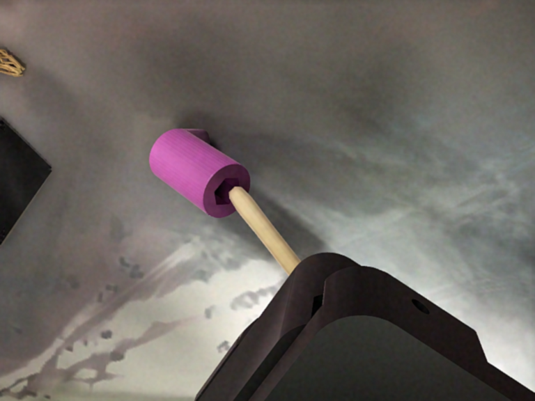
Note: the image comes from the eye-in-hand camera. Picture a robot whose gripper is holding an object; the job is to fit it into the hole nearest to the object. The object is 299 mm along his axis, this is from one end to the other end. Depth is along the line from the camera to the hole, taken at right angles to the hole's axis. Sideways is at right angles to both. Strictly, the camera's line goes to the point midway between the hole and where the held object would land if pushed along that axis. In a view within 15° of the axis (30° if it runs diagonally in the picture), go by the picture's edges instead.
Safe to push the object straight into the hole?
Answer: Not yet. Tilt the object's tail end 13° up in the image and 2° away from the camera, pivoting on its leading end. Then slide it straight in.
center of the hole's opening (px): [227, 191]
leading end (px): [233, 190]
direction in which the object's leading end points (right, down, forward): [-0.48, -0.58, 0.65]
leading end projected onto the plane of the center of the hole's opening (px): [231, 188]
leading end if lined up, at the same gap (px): [229, 193]
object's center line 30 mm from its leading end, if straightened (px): [288, 227]
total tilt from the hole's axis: 13°
